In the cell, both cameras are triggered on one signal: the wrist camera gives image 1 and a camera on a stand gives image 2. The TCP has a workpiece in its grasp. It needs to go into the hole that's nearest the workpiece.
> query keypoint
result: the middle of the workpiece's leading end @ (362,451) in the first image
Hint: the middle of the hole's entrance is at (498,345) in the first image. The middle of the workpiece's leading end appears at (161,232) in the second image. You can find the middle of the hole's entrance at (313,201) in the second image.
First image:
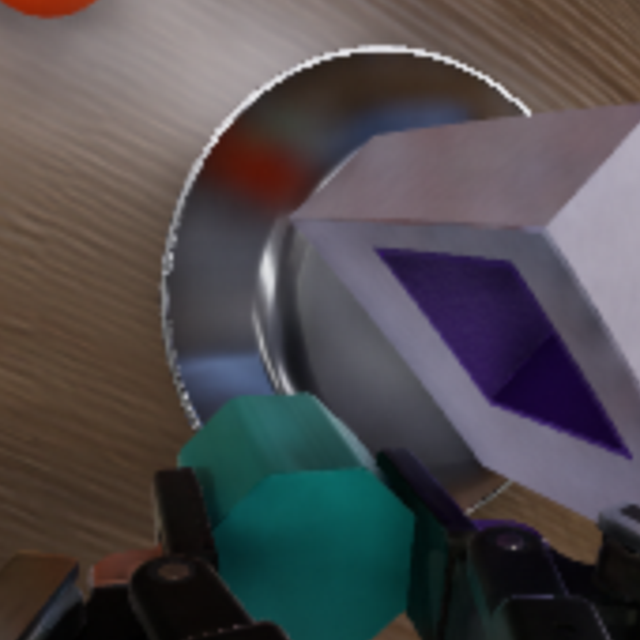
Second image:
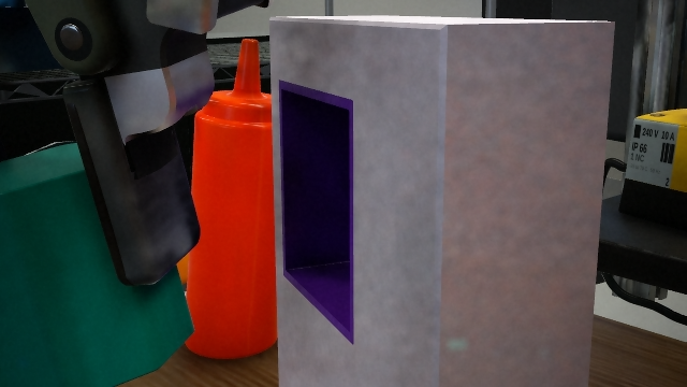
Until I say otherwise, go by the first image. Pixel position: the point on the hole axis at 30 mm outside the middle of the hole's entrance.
(389,458)

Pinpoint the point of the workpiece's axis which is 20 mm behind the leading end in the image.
(285,527)

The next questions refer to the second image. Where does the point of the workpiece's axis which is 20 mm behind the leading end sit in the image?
(63,265)

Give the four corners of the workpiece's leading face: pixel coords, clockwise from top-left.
(125,134), (145,143), (198,333), (174,308)

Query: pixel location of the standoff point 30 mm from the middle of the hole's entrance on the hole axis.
(174,215)

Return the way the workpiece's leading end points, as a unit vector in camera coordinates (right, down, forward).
[0.87, -0.30, 0.40]

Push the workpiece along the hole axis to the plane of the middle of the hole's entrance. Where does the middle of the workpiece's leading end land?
(308,216)

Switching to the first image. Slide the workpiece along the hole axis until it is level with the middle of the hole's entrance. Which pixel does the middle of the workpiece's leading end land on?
(479,331)

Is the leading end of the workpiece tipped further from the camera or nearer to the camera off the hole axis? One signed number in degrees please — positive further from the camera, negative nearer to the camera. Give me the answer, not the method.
-12

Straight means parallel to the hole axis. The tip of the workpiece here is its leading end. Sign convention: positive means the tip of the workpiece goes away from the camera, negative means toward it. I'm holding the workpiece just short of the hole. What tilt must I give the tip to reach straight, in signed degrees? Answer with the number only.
12

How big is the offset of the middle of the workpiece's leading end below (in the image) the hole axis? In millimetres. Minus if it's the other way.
-4

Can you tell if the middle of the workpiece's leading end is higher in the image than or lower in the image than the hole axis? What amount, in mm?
4 mm higher

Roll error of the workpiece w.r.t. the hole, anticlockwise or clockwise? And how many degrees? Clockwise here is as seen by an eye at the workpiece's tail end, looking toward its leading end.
2° anticlockwise

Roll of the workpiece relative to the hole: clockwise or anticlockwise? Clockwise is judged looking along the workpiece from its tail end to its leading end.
anticlockwise

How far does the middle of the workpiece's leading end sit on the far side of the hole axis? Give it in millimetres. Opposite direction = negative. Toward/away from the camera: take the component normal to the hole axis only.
2

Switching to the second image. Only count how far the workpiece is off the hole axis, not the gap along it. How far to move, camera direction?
4 mm toward the camera.

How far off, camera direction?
4 mm too far from the camera.

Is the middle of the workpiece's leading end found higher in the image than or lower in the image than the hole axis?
lower

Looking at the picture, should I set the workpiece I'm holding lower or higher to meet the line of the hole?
higher

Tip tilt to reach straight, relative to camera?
2° toward the camera.

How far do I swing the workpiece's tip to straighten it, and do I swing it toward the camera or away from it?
2°, toward the camera
